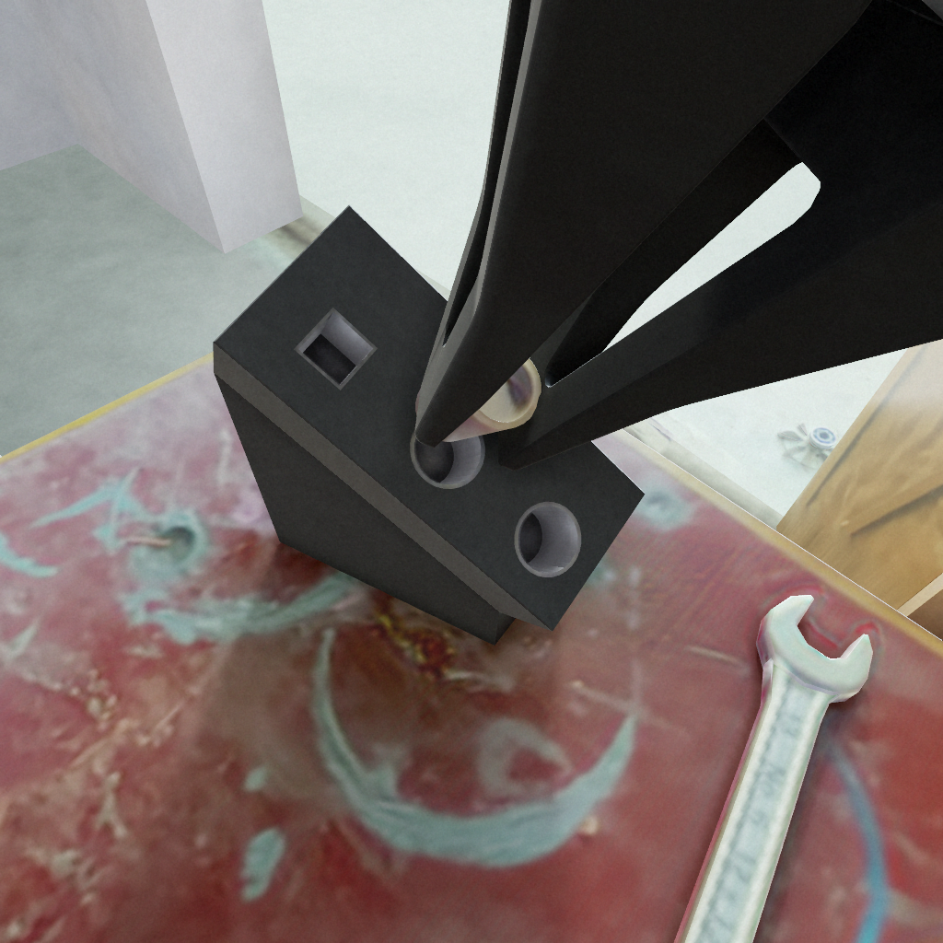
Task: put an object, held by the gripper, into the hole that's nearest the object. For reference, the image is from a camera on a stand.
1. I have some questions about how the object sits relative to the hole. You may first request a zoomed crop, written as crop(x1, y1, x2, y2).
crop(340, 310, 560, 530)
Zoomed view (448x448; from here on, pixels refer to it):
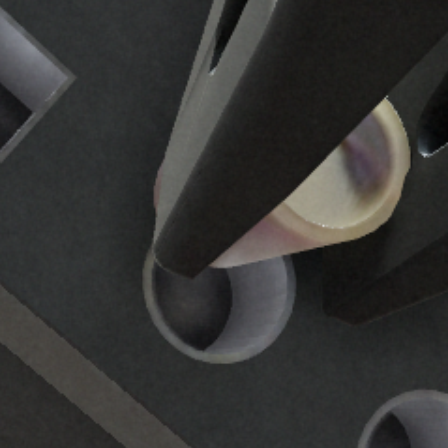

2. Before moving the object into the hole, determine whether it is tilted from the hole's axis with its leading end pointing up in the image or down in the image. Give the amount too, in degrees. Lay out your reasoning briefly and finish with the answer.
Leading end at (219, 199)
20 mm back along its center line: (299, 169)
If it were straight, that would be at (299, 164)
The difference has a component of 4.6 px down in the image
At about 12.3 px/mm, that's 4.6 / 12.3 = 0.4 mm
Its rear end leans asin(0.4 / 20) = 1° that way, so its leading end points up in the image
So: 1° up

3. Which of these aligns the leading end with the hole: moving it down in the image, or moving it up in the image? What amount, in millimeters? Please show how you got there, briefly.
Leading end at (219, 199), hole at (220, 282)
Gap along the axis ≈ 2.2 mm
Pushed straight in, it lands at (211, 202)
Its miss has a component of 78.6 px up in the image
Scale that way ≈ 10.31 px/mm
Offset = 78.6 / 10.31 = 7.6 mm
So: 7.6 mm down

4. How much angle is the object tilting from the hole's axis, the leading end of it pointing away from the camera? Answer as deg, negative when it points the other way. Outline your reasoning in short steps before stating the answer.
If it were straight, the object would be seen about 21° from end-on
It's seen about 21° from end-on
Its rear end leans 21 - 21 = 0°
So: 0
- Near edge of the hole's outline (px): (155, 306)
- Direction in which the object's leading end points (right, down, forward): [-0.36, 0.03, 0.93]
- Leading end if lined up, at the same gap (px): (228, 280)
